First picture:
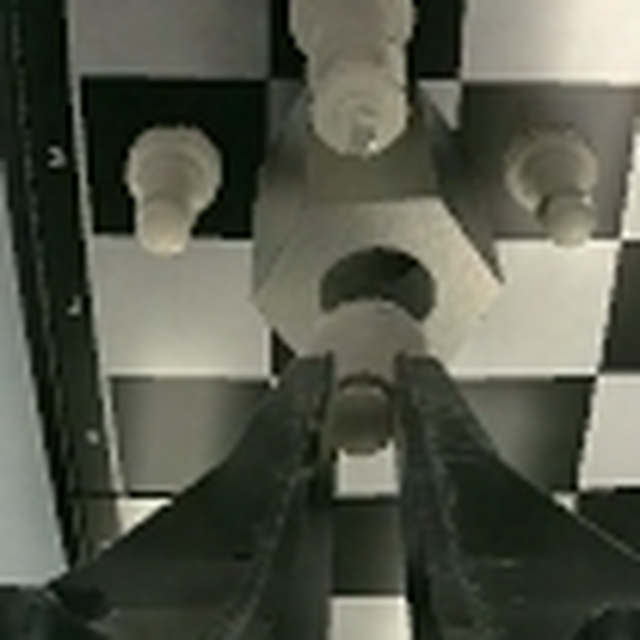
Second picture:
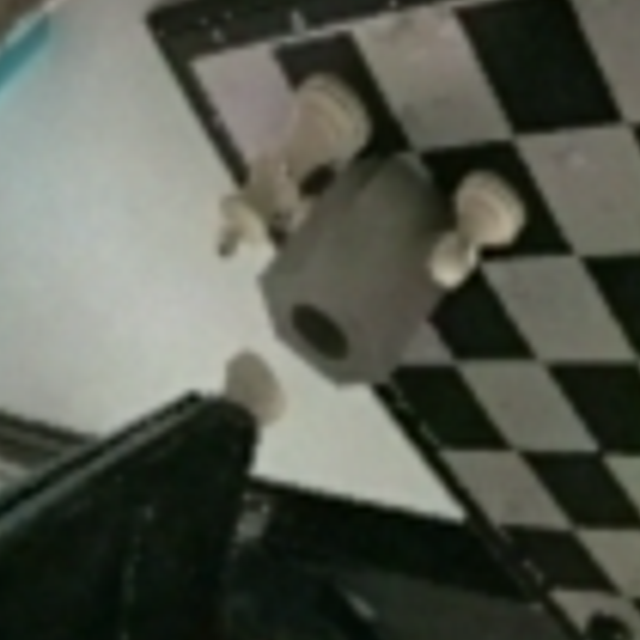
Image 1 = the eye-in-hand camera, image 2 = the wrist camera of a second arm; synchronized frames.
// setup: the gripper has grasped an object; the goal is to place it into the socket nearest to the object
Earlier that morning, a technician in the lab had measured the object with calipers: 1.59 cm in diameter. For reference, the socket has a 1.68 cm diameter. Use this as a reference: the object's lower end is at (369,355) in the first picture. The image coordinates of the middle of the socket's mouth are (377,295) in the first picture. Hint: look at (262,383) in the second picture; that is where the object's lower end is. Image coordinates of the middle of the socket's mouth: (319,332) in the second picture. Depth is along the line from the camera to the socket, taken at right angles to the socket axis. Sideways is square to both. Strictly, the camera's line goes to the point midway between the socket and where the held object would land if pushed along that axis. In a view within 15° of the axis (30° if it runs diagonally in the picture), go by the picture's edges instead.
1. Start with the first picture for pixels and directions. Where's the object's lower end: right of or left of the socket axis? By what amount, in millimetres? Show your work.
Leading end at (369,355), socket at (377,295)
Gap along the axis ≈ 18.1 mm
Pushed straight in, it lands at (363,276)
Its miss has a component of 12.5 px left
Scale that way ≈ 6.98 px/mm
Offset = 12.5 / 6.98 = 1.8 mm
Final answer: 1.8 mm left

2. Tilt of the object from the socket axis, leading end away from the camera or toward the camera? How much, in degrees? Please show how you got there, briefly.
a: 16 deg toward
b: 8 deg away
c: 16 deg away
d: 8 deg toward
If it were straight, the object would be seen about 38° from end-on
It's seen about 22° from end-on
Its tail end leans 38 - 22 = 16° toward the camera, so its leading end points away from the camera
Final answer: c
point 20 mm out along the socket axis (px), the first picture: (386,384)
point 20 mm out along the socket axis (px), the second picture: (272,401)
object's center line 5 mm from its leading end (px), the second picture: (246,395)
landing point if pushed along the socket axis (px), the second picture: (305,320)

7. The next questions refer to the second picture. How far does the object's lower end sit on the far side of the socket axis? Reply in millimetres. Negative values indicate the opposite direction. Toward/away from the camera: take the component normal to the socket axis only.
0.3

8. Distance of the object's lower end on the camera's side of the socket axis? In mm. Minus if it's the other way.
-0.3

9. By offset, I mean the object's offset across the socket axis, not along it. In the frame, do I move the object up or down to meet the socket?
down

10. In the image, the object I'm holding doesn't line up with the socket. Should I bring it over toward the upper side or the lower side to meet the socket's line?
lower
